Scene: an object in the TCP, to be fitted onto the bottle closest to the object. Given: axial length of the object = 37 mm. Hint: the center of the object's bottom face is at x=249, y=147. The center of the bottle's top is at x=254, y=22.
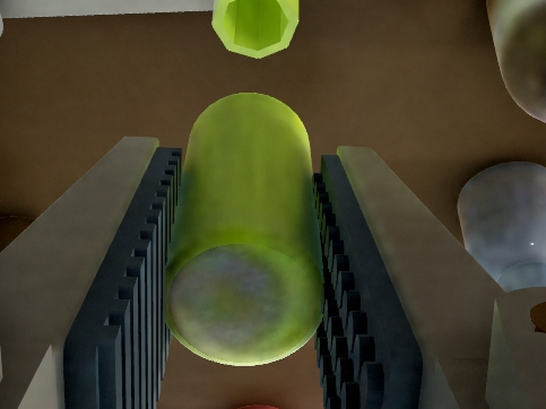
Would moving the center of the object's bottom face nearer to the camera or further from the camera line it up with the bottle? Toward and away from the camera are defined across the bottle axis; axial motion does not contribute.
nearer
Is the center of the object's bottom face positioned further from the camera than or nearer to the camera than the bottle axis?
further
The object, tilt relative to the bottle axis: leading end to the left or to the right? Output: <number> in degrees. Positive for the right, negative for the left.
0
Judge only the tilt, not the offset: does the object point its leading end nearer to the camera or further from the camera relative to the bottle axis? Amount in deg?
further, 16°
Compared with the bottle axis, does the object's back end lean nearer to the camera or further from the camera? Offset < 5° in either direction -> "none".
nearer
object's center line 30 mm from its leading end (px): x=244, y=269
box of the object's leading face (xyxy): [189, 90, 309, 199]
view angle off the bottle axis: 34°
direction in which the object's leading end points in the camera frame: [0.00, -0.57, 0.82]
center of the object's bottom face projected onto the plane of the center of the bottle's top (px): x=253, y=56
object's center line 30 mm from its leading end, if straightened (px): x=240, y=323
